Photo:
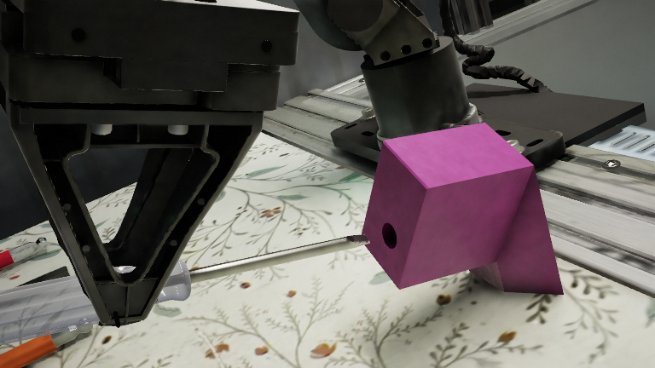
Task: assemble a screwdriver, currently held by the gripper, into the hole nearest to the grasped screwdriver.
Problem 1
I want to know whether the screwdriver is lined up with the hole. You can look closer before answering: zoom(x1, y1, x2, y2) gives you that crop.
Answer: zoom(280, 160, 410, 290)
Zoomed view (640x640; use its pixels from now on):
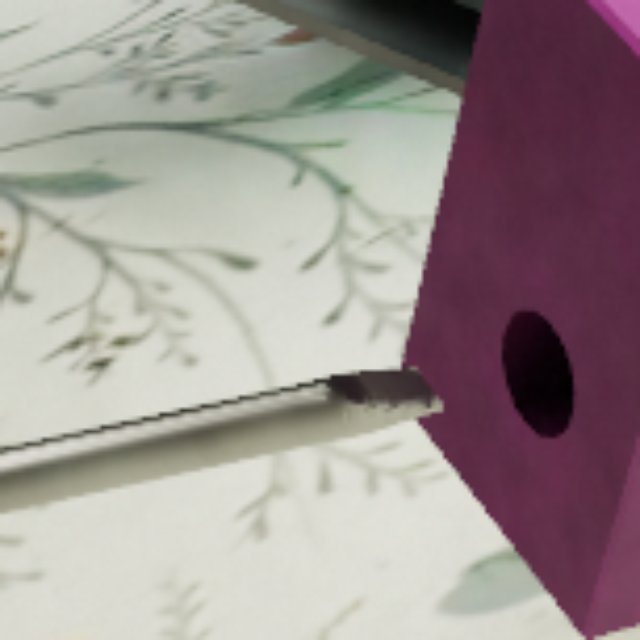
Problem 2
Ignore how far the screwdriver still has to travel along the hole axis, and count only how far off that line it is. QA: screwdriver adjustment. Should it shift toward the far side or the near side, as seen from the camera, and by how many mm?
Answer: Far side, 2.9 mm
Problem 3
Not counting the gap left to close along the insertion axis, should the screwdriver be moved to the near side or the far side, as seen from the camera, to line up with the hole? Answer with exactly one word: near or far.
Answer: far
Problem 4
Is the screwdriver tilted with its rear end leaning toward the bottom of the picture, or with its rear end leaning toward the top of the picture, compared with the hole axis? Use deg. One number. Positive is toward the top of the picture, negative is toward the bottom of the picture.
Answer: 1.3
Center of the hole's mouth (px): (537, 373)
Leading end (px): (428, 388)
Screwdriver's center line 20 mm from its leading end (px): (198, 438)
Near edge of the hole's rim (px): (570, 365)
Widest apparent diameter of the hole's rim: 132 px
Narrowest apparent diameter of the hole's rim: 66 px
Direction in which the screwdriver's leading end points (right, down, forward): [0.89, -0.15, 0.43]
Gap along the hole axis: 11.6 mm
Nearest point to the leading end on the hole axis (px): (414, 404)
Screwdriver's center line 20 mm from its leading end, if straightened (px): (201, 443)
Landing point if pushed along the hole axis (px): (552, 357)
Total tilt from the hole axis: 1.6°
